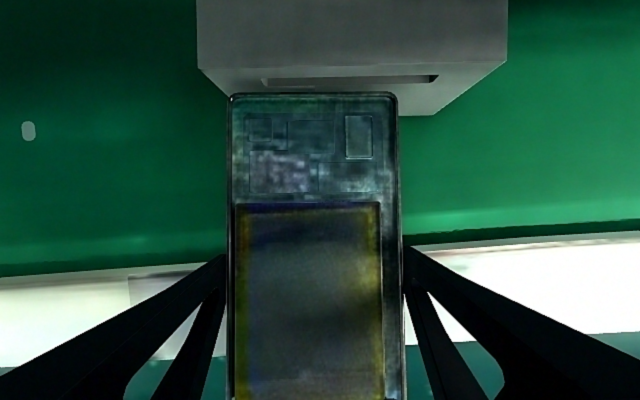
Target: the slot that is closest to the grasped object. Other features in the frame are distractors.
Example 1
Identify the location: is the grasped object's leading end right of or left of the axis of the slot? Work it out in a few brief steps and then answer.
Leading end at (313, 94), slot at (348, 80)
Gap along the axis ≈ 5.4 mm
Pushed straight in, it lands at (313, 83)
Its miss has a component of 35.0 px left
Scale that way ≈ 2.1 px/mm
Offset = 35.0 / 2.1 = 16.7 mm
Answer: Left
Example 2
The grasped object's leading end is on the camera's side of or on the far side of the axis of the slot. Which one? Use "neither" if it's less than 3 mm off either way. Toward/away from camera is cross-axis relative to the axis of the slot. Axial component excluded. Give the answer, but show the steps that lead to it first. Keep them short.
Leading end at (313, 94), slot at (348, 80)
Gap along the axis ≈ 5.4 mm
Pushed straight in, it lands at (313, 83)
Its miss has a component of 1.7 px away from the camera
Scale that way ≈ 0.95 px/mm
Offset = 1.7 / 0.95 = 1.8 mm
Answer: neither
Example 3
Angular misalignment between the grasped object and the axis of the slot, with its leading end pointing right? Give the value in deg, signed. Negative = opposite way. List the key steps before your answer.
Leading end at (313, 94)
50 mm back along its center line: (314, 198)
If it were straight, that would be at (313, 198)
The difference has a component of 1.2 px right
At about 2.08 px/mm, that's 1.2 / 2.08 = 0.6 mm
Its back end leans asin(0.6 / 50) = 1° that way, so its leading end points left
Answer: -1
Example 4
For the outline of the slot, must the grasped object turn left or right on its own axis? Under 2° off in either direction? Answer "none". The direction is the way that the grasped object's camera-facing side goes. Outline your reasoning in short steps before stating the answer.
Across its leading end, its midline runs from (233, 95) to (392, 94)
Matched to the slot, that would run from (234, 97) to (393, 92)
So it's rolled about 3° right
Answer: Left
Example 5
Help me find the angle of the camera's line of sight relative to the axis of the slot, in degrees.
66°
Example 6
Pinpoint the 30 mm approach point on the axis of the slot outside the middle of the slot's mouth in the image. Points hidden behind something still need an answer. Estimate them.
(348, 145)
